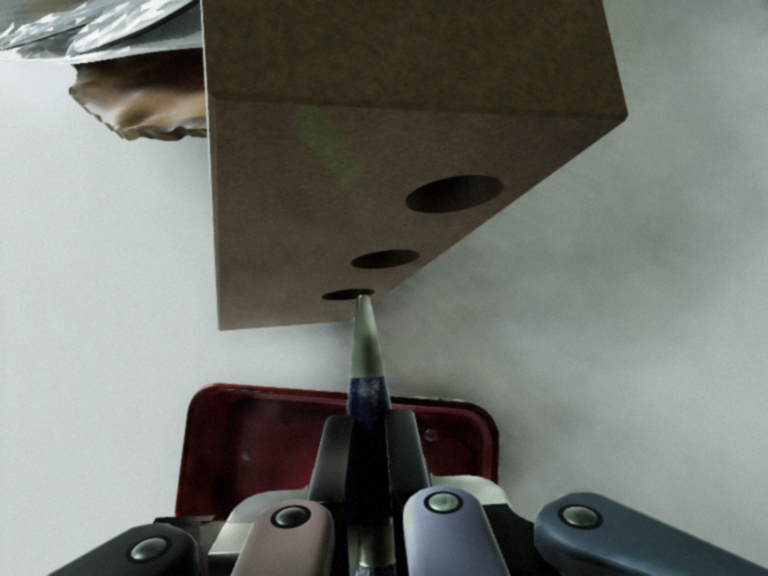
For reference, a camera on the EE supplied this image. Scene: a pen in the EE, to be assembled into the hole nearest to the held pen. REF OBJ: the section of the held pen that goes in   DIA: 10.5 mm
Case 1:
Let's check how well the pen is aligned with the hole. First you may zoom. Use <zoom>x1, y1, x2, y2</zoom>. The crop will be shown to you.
<zoom>190, 160, 500, 470</zoom>
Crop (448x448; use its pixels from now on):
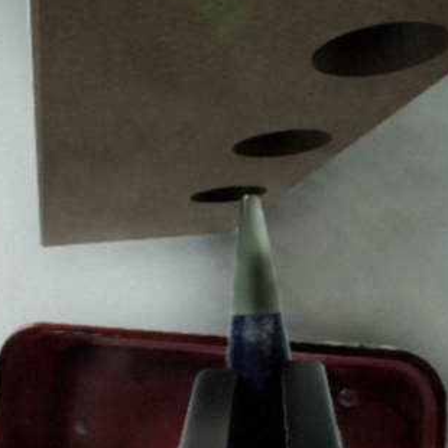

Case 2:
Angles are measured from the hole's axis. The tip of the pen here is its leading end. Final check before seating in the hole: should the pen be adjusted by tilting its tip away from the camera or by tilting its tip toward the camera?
It should be adjusted by tilting its tip 5° away from the camera.

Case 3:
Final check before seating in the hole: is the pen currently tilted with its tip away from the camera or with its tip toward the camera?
It is tilted with its tip 5° toward the camera.

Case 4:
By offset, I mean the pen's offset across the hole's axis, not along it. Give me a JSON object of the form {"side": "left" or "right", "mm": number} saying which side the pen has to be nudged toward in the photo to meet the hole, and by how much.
{"side": "right", "mm": 6.2}

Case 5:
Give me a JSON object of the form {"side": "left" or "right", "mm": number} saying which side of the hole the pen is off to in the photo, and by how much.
{"side": "left", "mm": 6.2}

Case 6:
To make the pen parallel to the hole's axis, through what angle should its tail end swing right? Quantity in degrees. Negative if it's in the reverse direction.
4

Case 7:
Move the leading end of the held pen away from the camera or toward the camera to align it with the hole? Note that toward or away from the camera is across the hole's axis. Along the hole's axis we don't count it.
Toward

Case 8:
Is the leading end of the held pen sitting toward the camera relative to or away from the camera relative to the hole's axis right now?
Away

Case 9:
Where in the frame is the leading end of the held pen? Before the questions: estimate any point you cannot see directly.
(250, 195)

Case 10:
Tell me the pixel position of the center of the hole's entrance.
(282, 144)

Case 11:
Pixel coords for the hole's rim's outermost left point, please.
(232, 150)

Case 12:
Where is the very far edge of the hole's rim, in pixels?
(282, 156)

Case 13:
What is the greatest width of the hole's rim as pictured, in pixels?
101 px

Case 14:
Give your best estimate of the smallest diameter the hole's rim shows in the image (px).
25 px

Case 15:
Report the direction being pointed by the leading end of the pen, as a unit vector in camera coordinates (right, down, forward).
[-0.06, -0.99, 0.12]

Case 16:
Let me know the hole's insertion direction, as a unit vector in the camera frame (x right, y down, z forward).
[-0.12, -0.97, 0.19]

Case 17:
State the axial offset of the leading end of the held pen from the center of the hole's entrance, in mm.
6.8 mm

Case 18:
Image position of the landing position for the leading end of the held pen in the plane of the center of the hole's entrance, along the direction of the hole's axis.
(245, 155)

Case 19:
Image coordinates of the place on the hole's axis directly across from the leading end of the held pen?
(287, 185)
